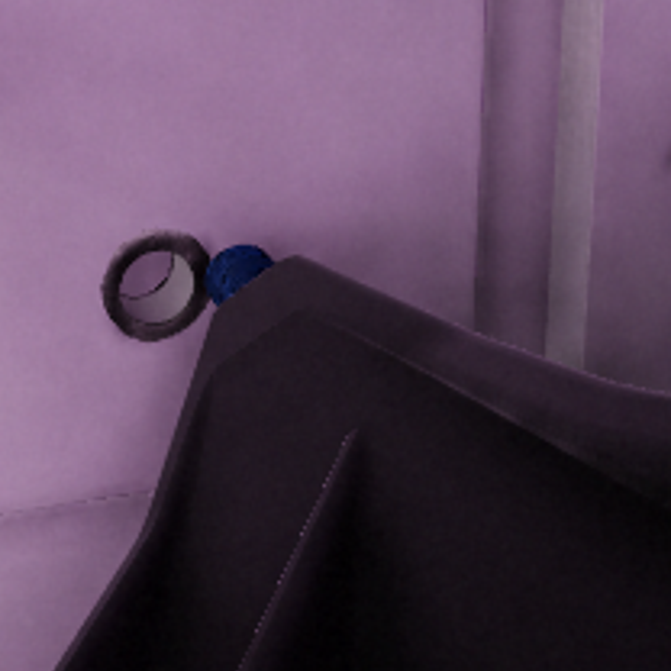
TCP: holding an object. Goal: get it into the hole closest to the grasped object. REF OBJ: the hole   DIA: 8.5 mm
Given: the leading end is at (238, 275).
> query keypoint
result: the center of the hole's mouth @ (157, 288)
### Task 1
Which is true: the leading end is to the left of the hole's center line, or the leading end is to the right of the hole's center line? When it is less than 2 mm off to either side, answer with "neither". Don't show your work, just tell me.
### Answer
right

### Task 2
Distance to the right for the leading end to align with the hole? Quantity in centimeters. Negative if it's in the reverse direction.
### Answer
-0.89

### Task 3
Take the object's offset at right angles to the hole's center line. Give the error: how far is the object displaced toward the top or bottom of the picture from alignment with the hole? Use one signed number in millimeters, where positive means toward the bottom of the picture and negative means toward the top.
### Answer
-1.0 mm

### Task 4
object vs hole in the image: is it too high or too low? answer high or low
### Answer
high

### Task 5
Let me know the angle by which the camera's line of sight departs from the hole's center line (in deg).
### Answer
24.4

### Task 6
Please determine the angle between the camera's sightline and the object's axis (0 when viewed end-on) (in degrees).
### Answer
27.2

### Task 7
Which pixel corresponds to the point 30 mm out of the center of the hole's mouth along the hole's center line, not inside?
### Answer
(243, 396)

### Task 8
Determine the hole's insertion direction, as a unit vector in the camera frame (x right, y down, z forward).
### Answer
[-0.31, -0.19, 0.93]

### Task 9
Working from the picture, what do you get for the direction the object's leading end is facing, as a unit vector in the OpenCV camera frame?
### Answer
[-0.29, -0.23, 0.93]

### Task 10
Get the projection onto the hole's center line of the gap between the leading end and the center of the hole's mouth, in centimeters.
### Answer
0.15

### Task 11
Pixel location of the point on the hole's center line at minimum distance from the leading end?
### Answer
(161, 292)

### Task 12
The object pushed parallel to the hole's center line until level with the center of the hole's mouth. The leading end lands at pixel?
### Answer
(234, 271)
